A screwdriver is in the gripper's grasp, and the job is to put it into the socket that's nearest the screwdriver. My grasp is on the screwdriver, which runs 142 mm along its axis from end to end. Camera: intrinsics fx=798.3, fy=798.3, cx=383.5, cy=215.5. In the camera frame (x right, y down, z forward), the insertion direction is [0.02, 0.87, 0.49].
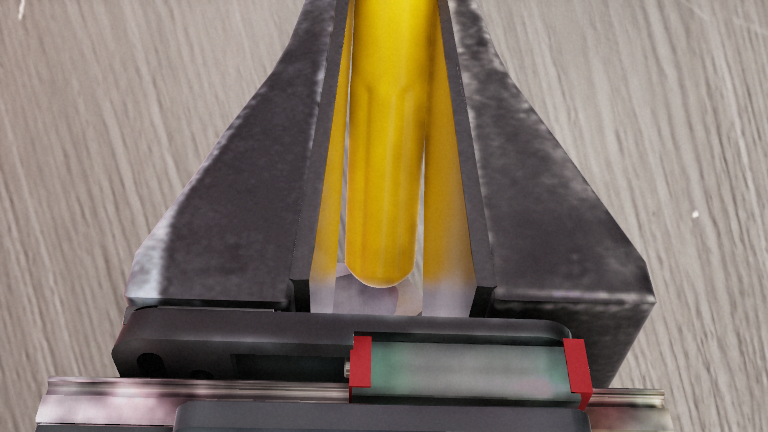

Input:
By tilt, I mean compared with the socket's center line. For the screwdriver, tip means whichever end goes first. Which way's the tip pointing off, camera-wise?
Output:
Toward the camera.
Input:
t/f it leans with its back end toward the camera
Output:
false
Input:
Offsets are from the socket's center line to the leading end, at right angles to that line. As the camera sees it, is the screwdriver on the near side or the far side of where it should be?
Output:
the far side
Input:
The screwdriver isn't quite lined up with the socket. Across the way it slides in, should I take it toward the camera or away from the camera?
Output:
toward
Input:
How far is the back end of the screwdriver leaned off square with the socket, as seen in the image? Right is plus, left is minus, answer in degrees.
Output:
4°
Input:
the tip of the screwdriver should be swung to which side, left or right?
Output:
right
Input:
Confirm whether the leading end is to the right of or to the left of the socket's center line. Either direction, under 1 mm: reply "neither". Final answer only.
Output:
right
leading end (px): [379, 282]
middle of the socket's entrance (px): [352, 300]
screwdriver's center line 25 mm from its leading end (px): [384, 183]
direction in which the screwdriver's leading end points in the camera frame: [-0.05, 0.90, 0.43]
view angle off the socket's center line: 55°
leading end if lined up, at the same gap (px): [351, 290]
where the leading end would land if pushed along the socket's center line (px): [379, 292]
